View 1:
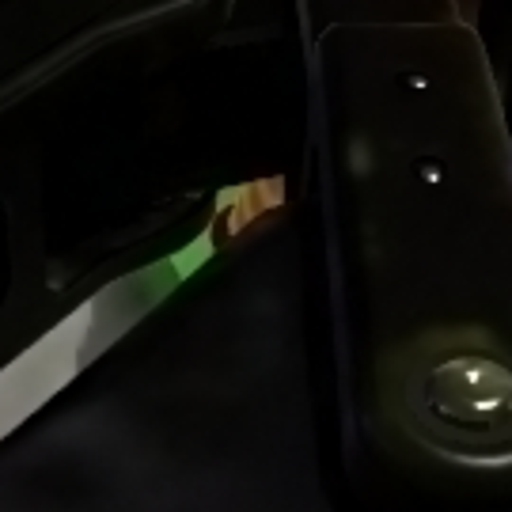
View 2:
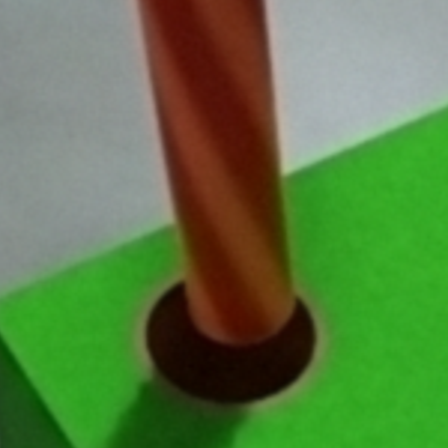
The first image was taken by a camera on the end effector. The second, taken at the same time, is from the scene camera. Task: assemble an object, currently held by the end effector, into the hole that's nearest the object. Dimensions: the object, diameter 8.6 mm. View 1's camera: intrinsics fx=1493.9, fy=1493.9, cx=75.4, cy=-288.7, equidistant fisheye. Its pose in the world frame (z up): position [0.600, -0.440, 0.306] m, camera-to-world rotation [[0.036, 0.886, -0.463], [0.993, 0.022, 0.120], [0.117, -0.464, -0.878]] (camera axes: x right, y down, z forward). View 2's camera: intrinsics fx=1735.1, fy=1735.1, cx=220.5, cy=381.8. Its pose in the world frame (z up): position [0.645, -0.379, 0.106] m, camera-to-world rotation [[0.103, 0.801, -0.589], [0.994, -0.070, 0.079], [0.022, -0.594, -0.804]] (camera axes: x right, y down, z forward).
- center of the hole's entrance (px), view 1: [242, 234]
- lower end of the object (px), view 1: [247, 224]
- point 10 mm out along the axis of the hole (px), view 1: [252, 227]
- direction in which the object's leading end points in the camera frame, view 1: [0.00, 0.52, 0.85]
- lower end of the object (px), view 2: [242, 307]
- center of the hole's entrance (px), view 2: [230, 334]
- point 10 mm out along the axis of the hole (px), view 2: [234, 253]
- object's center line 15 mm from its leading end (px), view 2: [224, 172]
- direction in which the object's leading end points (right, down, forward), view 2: [0.10, 0.64, 0.76]
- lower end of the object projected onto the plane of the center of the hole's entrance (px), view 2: [242, 314]
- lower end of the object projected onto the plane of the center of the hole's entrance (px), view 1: [246, 224]
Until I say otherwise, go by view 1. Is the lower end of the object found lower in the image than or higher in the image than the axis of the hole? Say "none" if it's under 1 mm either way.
higher
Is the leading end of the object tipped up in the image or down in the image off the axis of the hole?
down
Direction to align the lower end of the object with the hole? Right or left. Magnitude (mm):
1.1 mm left
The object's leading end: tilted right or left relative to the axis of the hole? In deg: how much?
7° right
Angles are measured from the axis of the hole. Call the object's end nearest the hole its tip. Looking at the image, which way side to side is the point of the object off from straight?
Right
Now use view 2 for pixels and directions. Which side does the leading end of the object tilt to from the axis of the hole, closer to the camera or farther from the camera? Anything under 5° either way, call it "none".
none
